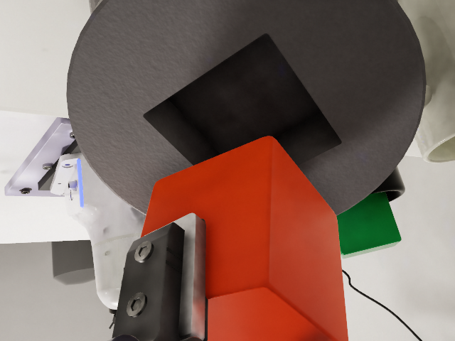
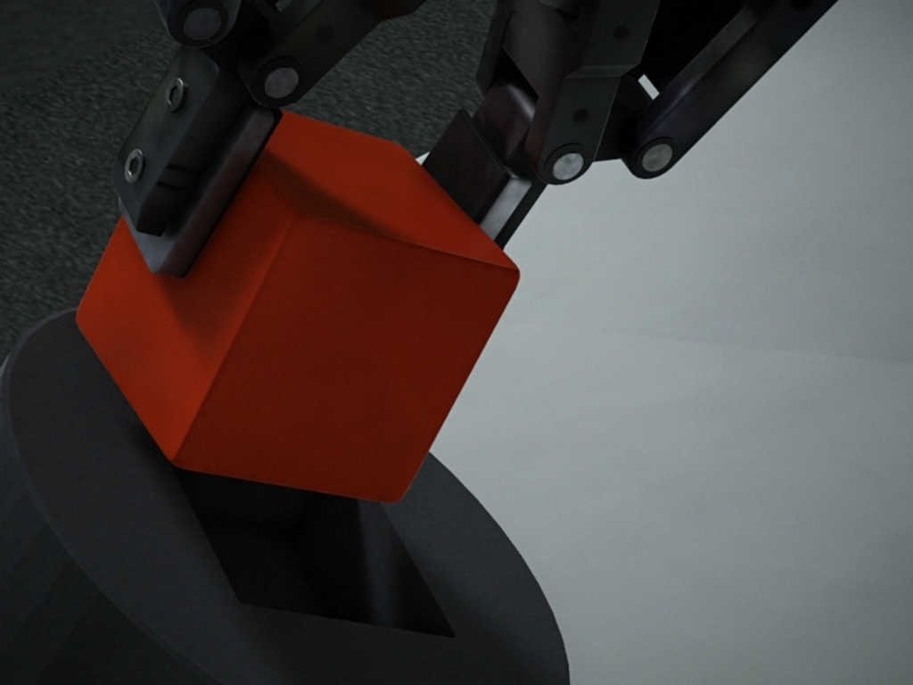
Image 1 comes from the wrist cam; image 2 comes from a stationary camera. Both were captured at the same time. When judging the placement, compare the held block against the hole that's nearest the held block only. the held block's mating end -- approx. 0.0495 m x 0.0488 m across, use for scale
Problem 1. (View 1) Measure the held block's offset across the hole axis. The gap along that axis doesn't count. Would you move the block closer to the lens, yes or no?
Yes
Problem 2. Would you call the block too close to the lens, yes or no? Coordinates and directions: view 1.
No
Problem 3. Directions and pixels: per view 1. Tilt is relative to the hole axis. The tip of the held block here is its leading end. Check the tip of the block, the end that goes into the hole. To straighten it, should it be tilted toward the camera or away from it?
Away from it
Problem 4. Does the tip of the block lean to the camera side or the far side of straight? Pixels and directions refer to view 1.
It leans to the camera side, by 7°.
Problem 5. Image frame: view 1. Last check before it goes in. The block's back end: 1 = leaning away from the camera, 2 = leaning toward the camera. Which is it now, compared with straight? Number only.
1
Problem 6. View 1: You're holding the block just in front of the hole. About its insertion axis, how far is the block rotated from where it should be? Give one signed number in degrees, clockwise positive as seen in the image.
+2°
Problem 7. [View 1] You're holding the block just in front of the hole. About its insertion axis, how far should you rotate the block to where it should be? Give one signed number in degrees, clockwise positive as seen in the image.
-2°
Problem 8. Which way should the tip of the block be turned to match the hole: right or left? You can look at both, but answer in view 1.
Left
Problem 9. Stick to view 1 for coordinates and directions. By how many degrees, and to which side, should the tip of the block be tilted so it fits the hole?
5° to the left
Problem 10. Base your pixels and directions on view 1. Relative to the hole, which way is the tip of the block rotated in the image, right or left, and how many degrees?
Right, 5 degrees
